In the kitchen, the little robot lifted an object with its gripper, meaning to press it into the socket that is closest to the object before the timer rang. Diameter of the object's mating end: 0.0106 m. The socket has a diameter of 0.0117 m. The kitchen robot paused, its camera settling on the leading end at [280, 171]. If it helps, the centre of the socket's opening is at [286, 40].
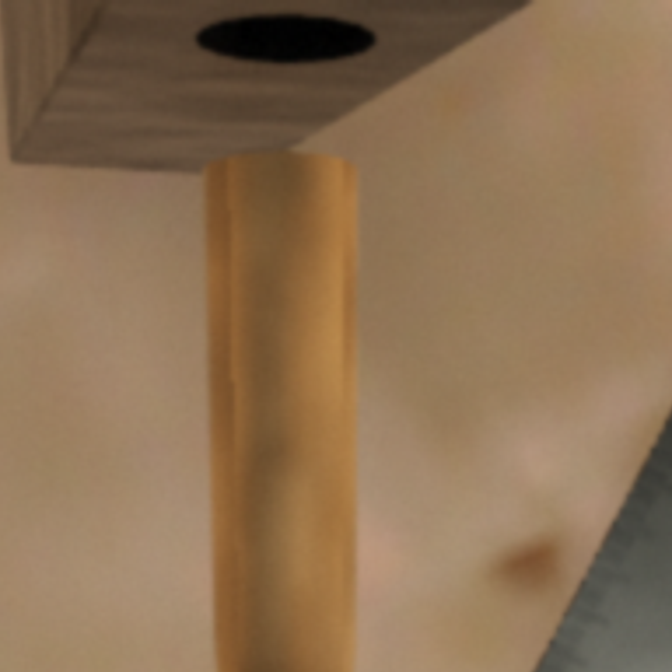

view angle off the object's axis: 77.7 degrees
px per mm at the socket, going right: 15.3
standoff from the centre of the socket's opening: 7 mm
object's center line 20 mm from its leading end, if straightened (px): [281, 471]
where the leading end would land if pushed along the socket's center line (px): [280, 51]
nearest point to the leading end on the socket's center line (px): [286, 164]
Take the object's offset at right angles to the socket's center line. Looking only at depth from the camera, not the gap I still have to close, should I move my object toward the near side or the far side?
Toward the near side.
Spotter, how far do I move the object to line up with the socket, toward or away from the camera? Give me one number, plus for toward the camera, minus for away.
+3 mm
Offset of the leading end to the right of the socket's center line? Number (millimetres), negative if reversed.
0
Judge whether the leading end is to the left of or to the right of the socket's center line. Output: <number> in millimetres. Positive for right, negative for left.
0
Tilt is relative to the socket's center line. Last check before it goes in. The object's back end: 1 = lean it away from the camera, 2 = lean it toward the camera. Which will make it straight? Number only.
1
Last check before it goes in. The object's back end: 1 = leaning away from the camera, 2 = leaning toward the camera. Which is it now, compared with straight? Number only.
2
